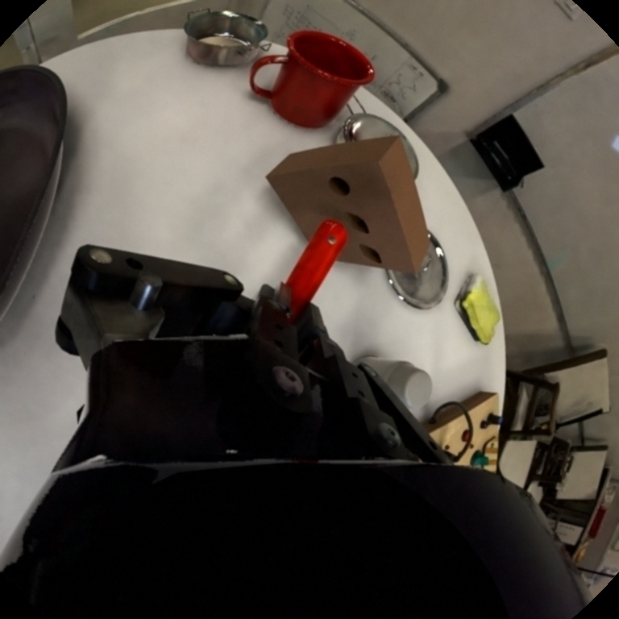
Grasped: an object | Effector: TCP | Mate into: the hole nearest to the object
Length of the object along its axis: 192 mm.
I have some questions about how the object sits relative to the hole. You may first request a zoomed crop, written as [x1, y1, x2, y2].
[250, 190, 380, 320]
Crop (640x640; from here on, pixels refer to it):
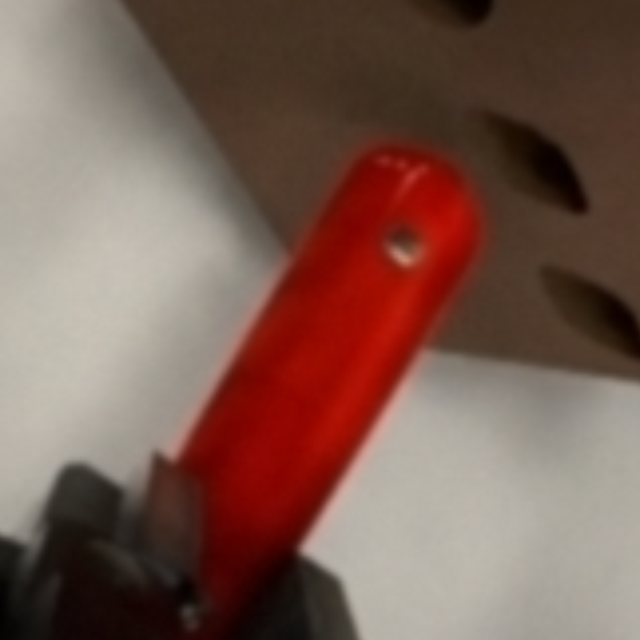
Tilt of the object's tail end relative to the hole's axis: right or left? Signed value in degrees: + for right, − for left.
4
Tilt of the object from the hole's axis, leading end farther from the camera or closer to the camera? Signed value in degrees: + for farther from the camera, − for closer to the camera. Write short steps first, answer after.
Leading end at (441, 165)
50 mm back along its center line: (248, 483)
If it were straight, that would be at (225, 465)
The difference has a component of 3.1 px farther from the camera
At about 3.11 px/mm, that's 3.1 / 3.11 = 1.0 mm
Its tail end leans asin(1.0 / 50) = 1° that way, so its leading end points closer to the camera
Final answer: -1
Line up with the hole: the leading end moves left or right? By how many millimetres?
Right, 8.7 mm
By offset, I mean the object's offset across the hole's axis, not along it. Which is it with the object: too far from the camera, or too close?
Too close to the camera, 1.5 mm.
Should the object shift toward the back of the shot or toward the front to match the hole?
Toward the back
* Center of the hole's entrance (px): (526, 161)
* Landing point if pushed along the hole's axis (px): (476, 117)
